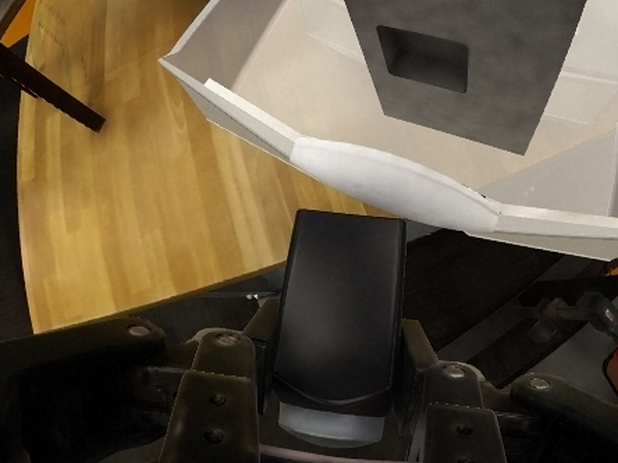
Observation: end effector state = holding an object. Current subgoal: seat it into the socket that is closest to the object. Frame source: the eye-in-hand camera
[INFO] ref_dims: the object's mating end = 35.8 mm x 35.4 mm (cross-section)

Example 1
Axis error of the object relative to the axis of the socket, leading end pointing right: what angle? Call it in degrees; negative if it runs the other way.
-13
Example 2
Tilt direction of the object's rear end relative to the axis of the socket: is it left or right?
right
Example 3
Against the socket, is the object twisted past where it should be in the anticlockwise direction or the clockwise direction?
clockwise
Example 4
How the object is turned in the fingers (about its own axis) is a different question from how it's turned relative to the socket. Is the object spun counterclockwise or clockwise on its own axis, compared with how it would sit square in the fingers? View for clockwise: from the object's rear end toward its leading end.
counterclockwise
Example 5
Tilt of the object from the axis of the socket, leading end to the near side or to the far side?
far side
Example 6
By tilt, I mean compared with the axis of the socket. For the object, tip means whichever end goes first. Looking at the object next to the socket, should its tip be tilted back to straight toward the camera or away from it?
Its tip should be tilted back toward the camera.
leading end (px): (353, 236)
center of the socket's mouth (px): (424, 61)
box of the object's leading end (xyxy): [295, 206, 408, 258]
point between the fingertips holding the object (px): (338, 337)
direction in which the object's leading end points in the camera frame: [0.11, -0.81, 0.58]
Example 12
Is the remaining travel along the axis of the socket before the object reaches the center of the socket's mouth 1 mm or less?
no
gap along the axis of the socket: 74.2 mm
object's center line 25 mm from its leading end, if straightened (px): (326, 302)
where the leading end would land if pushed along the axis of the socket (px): (424, 61)
